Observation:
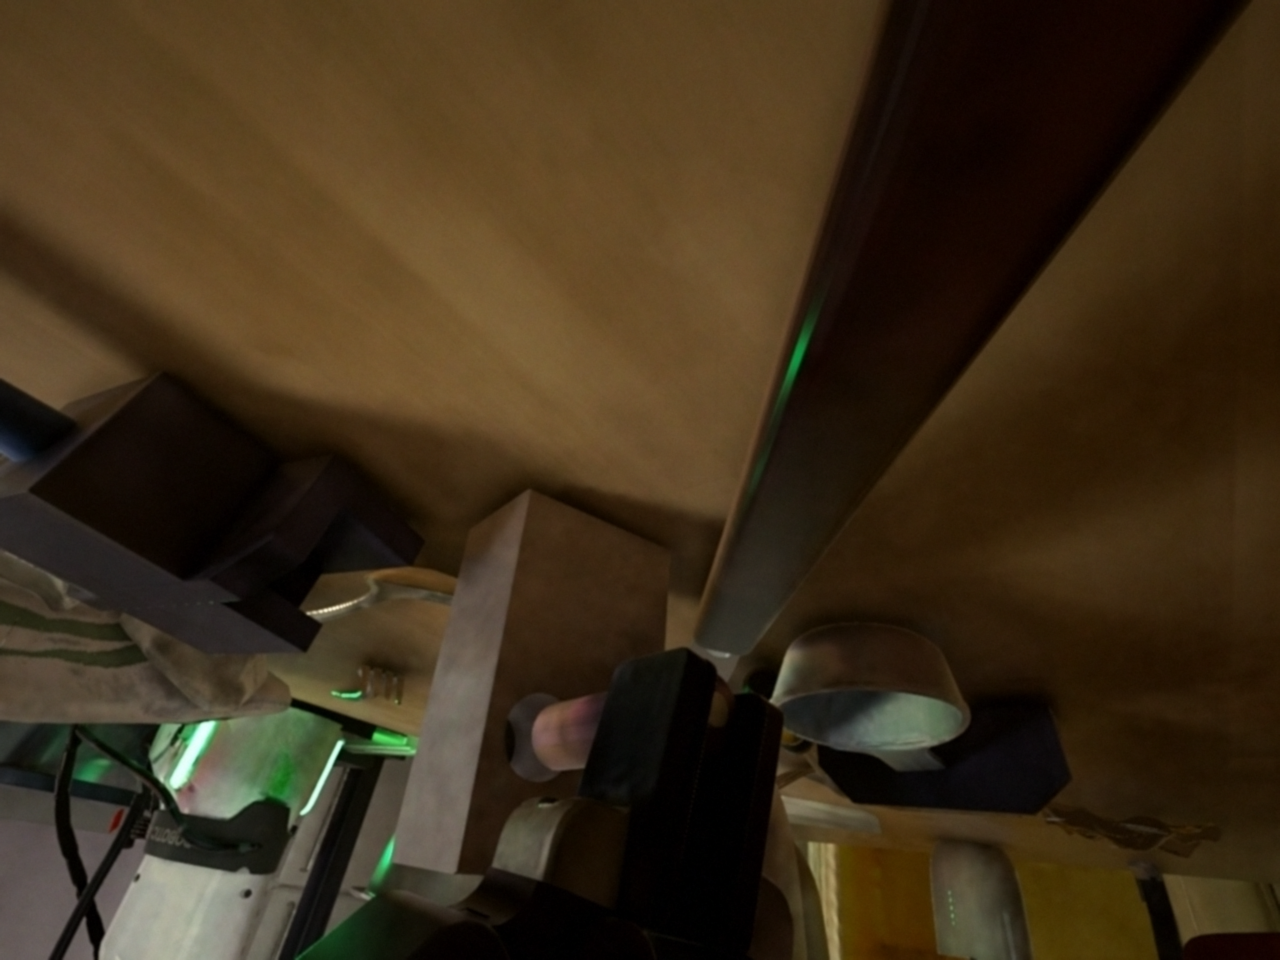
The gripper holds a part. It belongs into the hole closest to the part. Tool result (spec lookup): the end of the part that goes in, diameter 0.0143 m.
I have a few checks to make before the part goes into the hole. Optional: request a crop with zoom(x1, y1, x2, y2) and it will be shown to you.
zoom(440, 670, 610, 840)
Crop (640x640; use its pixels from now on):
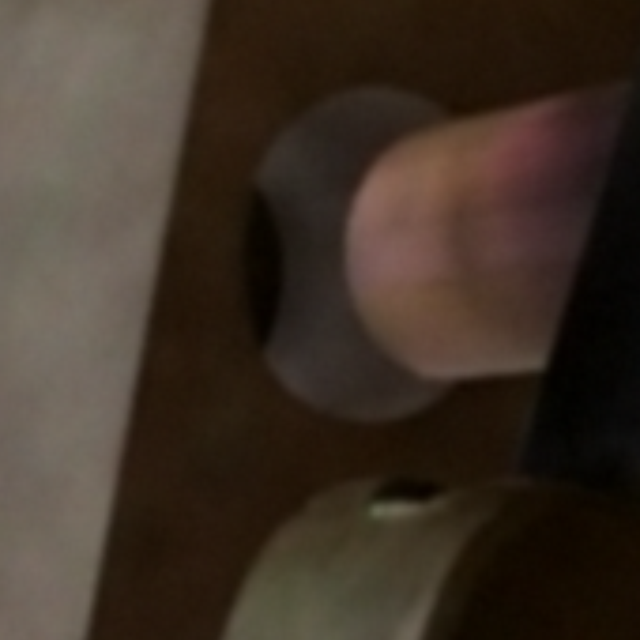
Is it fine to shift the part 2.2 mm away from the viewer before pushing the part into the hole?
Yes. It's already straight, so go ahead.
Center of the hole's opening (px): [377, 249]
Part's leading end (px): [442, 249]
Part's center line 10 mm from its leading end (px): [536, 233]
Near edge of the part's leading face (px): [340, 263]
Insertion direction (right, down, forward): [-0.64, 0.36, 0.68]
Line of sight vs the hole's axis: 31.3 degrees
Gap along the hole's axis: 11.1 mm
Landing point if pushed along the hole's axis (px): [348, 262]
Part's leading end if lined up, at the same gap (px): [471, 236]
